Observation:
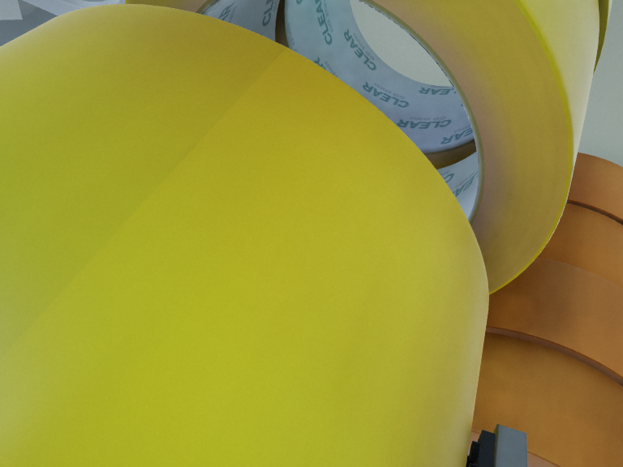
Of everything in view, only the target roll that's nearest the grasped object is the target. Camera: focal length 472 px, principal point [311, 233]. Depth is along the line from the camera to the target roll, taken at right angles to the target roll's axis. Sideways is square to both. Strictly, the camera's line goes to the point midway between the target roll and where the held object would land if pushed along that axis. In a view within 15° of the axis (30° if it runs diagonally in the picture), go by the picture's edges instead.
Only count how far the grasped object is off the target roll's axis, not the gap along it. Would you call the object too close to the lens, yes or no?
No

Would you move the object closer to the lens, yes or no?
Yes

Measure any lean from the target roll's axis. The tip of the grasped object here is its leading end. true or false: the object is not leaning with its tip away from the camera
false
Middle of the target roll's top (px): [311, 158]
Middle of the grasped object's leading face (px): [225, 263]
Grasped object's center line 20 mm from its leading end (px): [181, 329]
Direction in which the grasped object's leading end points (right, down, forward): [0.36, -0.68, 0.64]
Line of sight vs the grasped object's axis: 59°
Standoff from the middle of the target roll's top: 30.8 mm
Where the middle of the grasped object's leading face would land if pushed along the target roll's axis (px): [286, 189]
